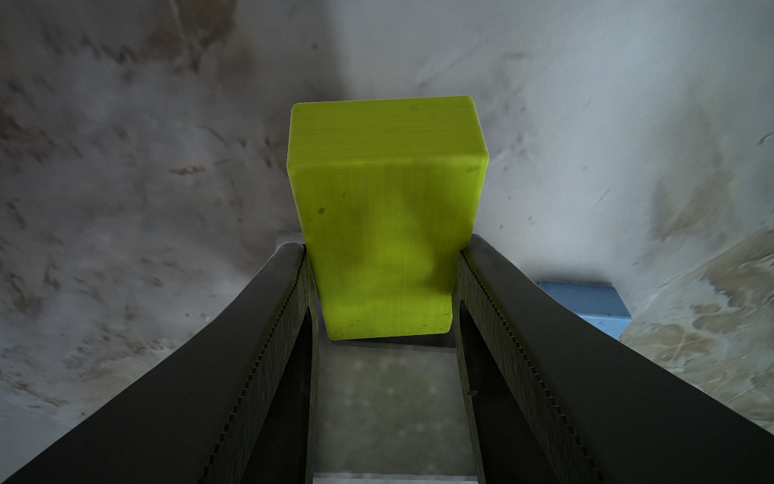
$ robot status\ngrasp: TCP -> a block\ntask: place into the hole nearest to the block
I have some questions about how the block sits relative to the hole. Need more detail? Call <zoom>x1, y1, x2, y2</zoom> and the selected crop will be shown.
<zoom>200, 34, 650, 484</zoom>
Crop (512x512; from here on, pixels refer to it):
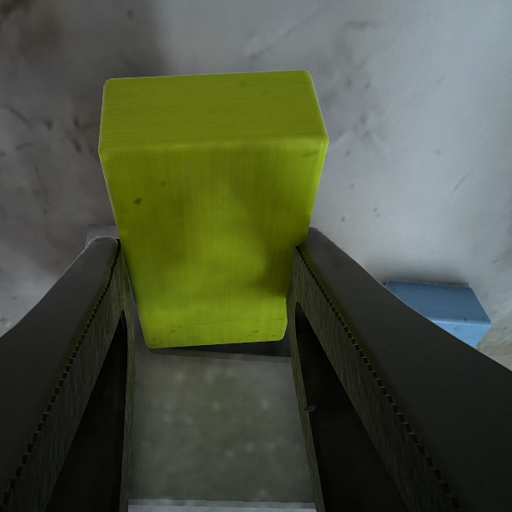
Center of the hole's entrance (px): (227, 325)
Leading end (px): (213, 314)
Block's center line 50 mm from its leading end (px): (211, 150)
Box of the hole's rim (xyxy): [162, 294, 295, 357]
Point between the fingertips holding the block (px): (213, 257)
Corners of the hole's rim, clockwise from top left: (163, 294), (284, 305), (295, 357), (162, 348)
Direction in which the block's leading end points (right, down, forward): [0.01, 0.59, 0.81]
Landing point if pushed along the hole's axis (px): (207, 333)
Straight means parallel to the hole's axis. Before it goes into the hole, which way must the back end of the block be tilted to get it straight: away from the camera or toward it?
The back end must be tilted 16° away from the camera.
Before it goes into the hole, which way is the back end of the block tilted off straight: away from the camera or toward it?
The back end is tilted 16° toward the camera.
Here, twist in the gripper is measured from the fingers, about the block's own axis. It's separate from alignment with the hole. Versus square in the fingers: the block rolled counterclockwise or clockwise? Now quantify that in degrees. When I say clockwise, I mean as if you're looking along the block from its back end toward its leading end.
Counterclockwise, 1°
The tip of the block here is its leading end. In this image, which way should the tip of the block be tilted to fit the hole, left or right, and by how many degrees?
Left, 8 degrees
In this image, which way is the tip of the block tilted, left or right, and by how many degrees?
Right, 8 degrees
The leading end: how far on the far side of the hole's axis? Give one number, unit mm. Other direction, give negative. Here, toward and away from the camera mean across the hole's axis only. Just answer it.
-4.2
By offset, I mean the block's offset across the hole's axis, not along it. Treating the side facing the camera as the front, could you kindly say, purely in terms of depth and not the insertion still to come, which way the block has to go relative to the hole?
Toward the back
